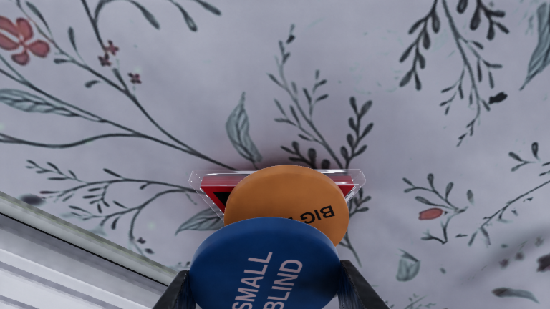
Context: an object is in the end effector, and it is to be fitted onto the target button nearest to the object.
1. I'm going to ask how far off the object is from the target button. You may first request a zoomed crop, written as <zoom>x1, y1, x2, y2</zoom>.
<zoom>170, 39, 440, 309</zoom>
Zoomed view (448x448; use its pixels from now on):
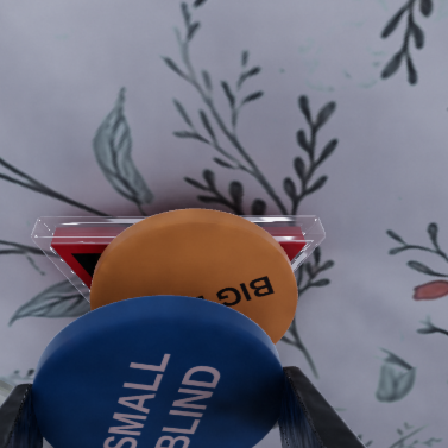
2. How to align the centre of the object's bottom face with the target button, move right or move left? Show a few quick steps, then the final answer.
Leading end at [159, 383], target button at [193, 307]
Gap along the axis ≈ 21.1 mm
Pushed straight on, it lands at [161, 308]
Its miss has a component of 32.3 px left
Scale that way ≈ 4.25 px/mm
Offset = 32.3 / 4.25 = 7.6 mm
So: Right
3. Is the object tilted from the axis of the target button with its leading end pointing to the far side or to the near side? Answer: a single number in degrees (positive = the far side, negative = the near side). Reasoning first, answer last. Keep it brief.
Leading end at [159, 383]
10 mm back along its center line: [161, 429]
If it were straight, that would be at [158, 429]
The difference has a component of 0.3 px to the far side
At about 3.31 px/mm, that's 0.3 / 3.31 = 0.1 mm
Its back end leans asin(0.1 / 10) = 1° that way, so its leading end points to the near side
So: -1
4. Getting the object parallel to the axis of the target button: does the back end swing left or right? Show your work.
Leading end at [159, 383]
10 mm back along its center line: [161, 429]
If it were straight, that would be at [158, 429]
The difference has a component of 3.3 px right
At about 5.42 px/mm, that's 3.3 / 5.42 = 0.6 mm
Its back end leans asin(0.6 / 10) = 3° that way, so its leading end points left
So: Left
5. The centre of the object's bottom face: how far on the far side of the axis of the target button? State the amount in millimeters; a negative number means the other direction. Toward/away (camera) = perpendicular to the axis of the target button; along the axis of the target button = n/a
+0.1
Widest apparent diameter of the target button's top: 210 px
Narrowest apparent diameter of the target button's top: 154 px
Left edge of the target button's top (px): [88, 308]
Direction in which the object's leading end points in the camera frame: [-0.06, -0.53, 0.84]
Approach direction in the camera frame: [0.00, -0.53, 0.85]
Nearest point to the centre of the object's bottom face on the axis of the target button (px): [197, 382]
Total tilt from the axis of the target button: 4 degrees
